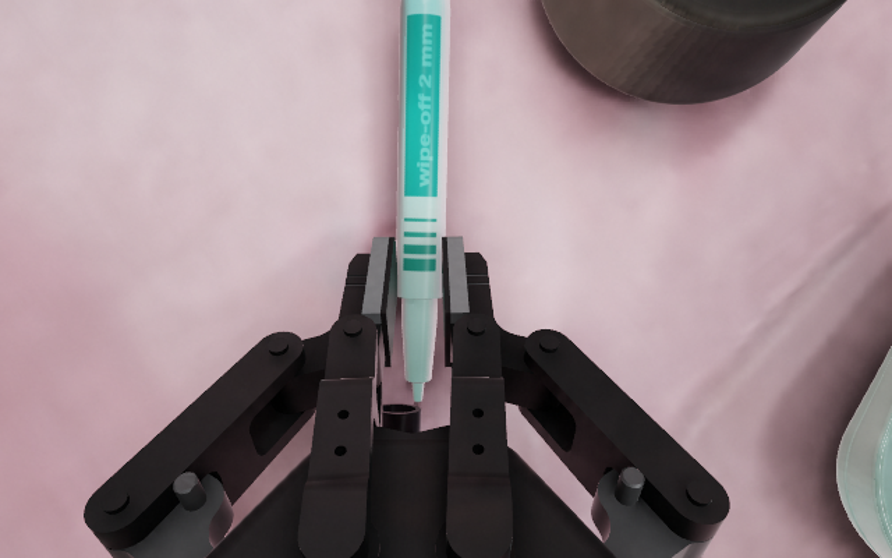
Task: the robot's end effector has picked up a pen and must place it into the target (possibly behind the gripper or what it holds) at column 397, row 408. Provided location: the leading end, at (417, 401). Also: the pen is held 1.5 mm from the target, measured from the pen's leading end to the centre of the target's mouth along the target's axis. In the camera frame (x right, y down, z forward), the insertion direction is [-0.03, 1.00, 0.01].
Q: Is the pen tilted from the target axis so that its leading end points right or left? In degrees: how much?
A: Right, 0.8°
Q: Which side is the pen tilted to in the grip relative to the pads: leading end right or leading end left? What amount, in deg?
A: Left, 1.9°
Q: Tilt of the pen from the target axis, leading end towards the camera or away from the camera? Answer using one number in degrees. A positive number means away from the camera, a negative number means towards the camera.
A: +5.7
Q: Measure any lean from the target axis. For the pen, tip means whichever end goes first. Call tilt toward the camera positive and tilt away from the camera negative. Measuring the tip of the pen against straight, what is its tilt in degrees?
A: -5.7°
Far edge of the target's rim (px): (398, 404)
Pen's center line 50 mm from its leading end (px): (420, 257)
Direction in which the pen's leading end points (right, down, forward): [-0.02, 0.99, 0.11]
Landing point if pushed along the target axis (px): (417, 405)
